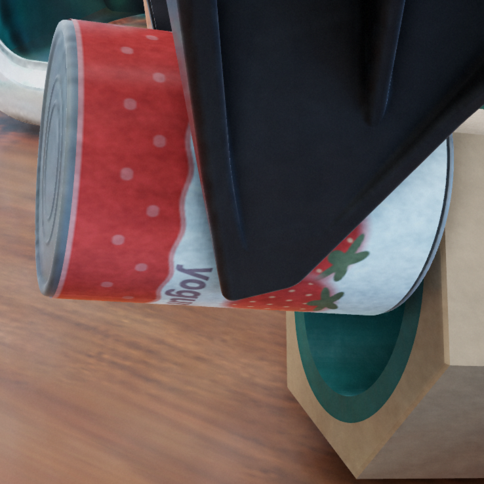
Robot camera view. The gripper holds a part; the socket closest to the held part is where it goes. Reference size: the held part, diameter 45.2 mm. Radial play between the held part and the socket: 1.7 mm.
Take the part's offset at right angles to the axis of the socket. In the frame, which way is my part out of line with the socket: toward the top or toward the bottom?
top

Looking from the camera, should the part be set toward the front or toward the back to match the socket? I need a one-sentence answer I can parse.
It should be set toward the back.
